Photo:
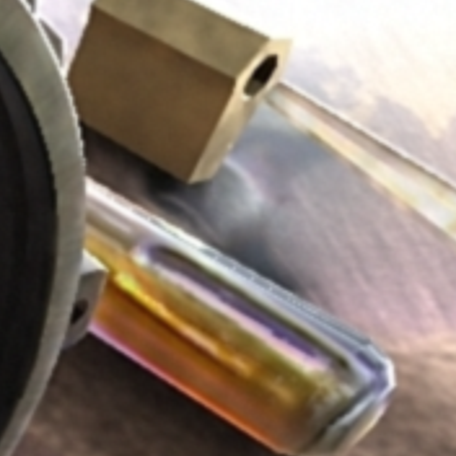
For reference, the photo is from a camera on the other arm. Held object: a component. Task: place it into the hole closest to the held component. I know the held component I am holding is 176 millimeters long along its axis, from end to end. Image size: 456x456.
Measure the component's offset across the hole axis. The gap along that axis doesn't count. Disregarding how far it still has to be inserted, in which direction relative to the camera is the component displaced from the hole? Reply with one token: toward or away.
away
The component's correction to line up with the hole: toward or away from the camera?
Toward
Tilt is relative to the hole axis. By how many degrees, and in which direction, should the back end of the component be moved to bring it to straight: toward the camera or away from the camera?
8°, away from the camera
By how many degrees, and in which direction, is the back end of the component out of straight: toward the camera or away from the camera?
8°, toward the camera
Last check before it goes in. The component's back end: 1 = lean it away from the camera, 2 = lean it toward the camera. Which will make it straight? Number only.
1
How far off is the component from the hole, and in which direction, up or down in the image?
1 mm down
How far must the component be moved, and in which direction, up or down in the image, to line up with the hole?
1 mm up
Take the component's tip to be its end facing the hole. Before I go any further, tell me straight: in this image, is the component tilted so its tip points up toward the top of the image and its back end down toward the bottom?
Yes
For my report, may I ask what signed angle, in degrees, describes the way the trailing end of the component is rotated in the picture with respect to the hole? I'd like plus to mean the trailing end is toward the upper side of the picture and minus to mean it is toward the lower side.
-6°
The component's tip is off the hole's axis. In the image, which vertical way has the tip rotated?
Up
